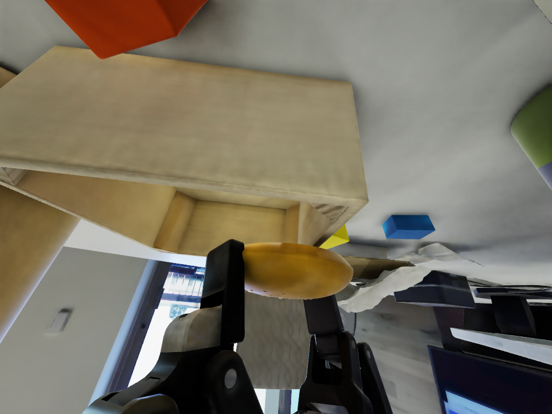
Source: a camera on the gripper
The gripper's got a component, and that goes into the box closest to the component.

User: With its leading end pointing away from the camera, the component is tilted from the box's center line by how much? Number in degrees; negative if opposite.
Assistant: +1
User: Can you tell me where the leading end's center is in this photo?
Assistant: [285, 258]
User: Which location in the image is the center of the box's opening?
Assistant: [210, 239]
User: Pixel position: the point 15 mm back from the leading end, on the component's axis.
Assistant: [283, 286]
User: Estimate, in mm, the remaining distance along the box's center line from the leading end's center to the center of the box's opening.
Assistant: 7.2 mm
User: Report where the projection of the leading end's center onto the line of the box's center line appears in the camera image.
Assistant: [207, 251]
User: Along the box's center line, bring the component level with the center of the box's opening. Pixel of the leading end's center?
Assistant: [286, 246]
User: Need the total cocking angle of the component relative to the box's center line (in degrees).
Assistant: 1
